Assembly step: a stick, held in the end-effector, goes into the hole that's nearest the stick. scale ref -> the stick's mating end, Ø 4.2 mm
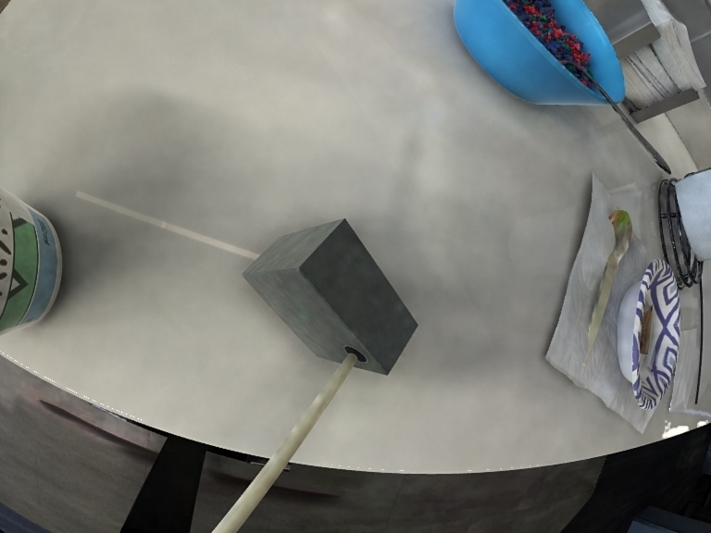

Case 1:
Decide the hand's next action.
Swing the stick's back end 10.3 degrees away from the viewer, pivoting on its leading end. Then guide it straight in.
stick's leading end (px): (354, 355)
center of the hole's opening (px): (355, 354)
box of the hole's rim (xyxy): [344, 346, 366, 362]
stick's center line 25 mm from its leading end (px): (312, 414)
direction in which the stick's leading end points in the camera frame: [0.49, -0.57, 0.66]

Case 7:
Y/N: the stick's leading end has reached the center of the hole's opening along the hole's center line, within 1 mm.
yes
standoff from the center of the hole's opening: 1 mm
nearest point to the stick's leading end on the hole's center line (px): (354, 355)
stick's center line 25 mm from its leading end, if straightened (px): (310, 416)
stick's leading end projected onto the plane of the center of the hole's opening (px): (355, 354)
